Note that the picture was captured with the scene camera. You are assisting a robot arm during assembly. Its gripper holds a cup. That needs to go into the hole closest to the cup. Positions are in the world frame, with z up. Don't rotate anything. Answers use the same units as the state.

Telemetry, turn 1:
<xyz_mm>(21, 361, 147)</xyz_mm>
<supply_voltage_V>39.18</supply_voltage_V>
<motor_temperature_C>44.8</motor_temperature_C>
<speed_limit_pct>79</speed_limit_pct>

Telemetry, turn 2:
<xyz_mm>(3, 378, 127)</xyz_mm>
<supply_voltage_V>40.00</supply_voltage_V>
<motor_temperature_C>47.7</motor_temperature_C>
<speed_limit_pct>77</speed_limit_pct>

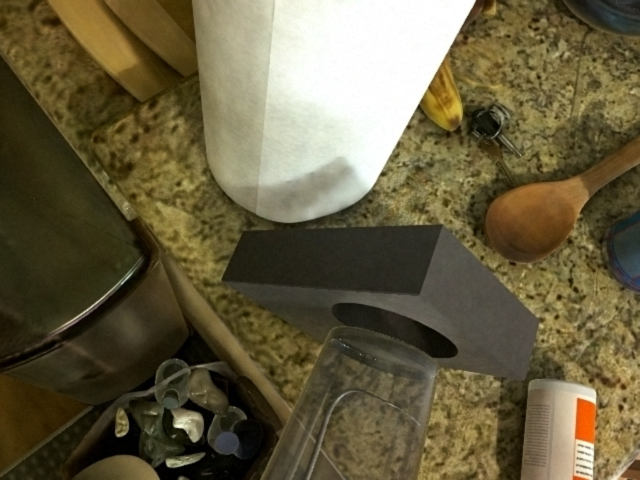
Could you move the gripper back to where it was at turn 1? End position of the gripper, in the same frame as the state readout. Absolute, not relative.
(21, 361, 147)

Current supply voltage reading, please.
40.00 V

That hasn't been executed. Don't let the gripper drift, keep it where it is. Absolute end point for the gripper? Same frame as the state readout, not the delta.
(3, 378, 127)
